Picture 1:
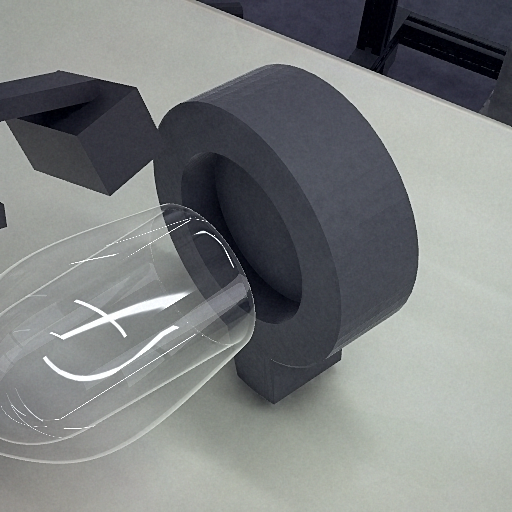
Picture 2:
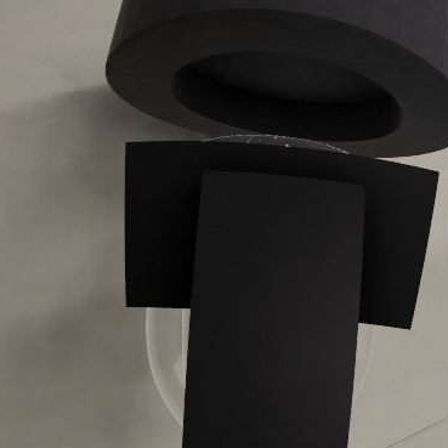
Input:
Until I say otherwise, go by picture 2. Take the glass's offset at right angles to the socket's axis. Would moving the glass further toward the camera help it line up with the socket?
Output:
Yes
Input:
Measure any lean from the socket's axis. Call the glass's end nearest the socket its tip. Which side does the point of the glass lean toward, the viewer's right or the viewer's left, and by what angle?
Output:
The viewer's left, 5°
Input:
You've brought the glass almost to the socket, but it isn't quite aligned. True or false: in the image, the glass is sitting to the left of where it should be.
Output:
True
